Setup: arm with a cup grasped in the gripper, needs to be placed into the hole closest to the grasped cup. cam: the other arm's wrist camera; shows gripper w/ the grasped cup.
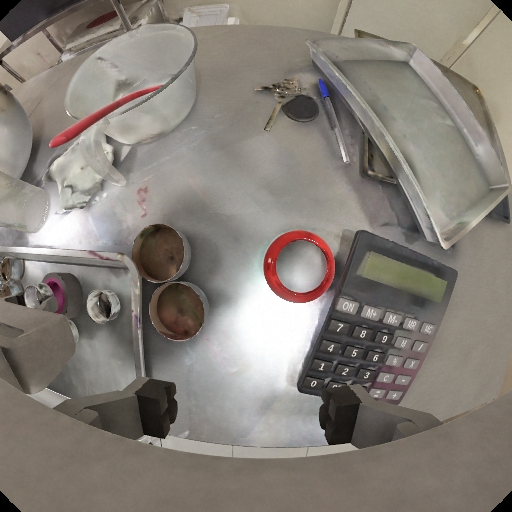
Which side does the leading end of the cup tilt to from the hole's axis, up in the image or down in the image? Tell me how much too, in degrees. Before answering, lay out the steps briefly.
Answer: Leading end at (45, 297)
20 mm back along its center line: (35, 301)
If it were straight, that would be at (34, 298)
The difference has a component of 3.1 px down in the image
At about 0.82 px/mm, that's 3.1 / 0.82 = 3.8 mm
Its tail end leans asin(3.8 / 20) = 11° that way, so its leading end points up in the image
So: 11° up
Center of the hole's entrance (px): (52, 296)
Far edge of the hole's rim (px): (44, 297)
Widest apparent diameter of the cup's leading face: 30 px
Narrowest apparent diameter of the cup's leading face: 17 px
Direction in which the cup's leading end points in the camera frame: [-0.07, -0.12, 0.99]
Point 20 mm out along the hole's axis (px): (42, 297)
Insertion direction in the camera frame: [0.00, 0.07, 1.00]
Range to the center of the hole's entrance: 36.1 cm
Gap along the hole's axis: 13.9 mm
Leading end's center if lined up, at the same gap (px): (45, 297)
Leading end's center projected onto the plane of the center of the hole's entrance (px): (52, 296)
